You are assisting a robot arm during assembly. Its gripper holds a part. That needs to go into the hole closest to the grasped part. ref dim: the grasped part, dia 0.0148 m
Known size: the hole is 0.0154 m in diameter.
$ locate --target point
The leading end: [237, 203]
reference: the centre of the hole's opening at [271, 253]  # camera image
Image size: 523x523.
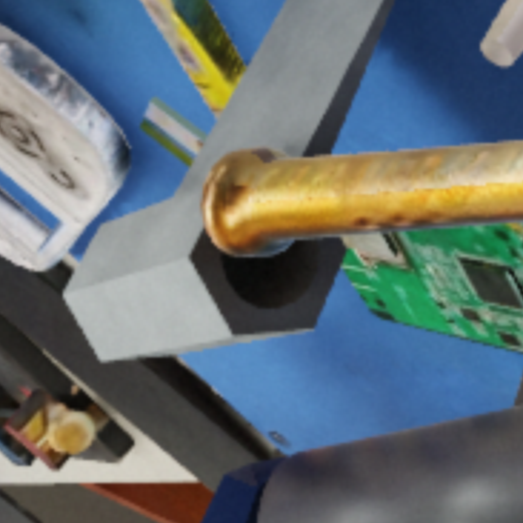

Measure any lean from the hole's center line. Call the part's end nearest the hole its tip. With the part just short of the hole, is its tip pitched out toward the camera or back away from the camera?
Out toward the camera
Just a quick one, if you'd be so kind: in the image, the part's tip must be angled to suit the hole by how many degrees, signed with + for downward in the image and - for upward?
+9°
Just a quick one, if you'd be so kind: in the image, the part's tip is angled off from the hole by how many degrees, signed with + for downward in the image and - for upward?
-9°
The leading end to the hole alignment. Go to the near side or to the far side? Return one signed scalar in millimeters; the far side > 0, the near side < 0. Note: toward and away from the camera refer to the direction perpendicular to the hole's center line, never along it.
5
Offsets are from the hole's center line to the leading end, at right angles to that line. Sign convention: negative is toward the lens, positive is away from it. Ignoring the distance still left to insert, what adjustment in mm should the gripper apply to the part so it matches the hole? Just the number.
5
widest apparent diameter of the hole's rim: 110 px
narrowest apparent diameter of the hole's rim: 97 px
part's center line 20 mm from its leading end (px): [335, 195]
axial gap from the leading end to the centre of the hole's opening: 4 mm
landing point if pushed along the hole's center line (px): [225, 207]
